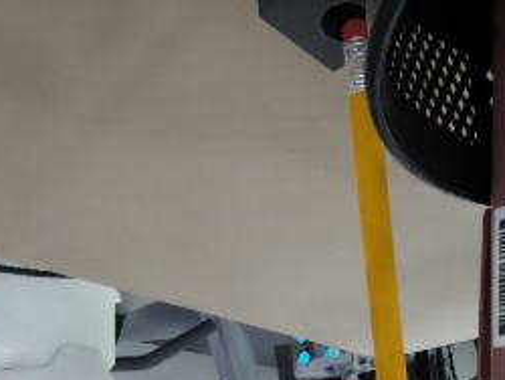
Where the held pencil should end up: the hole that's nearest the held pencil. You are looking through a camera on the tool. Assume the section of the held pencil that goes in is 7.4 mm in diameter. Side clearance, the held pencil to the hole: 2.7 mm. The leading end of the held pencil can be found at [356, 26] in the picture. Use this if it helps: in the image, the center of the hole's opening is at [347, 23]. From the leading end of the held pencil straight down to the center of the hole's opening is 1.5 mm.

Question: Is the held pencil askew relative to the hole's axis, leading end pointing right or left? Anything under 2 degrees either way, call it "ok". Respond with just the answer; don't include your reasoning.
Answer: ok
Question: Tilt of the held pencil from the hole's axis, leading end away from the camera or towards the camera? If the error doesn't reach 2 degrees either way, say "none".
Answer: Towards
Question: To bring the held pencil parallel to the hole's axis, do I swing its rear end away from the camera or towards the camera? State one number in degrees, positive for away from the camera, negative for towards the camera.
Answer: -4
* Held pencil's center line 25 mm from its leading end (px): [367, 134]
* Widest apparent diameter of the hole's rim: 54 px
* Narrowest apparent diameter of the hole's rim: 39 px
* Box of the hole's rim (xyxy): [320, 2, 374, 42]
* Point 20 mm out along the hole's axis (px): [356, 106]
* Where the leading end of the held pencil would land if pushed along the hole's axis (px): [355, 20]
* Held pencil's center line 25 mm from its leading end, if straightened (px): [367, 130]
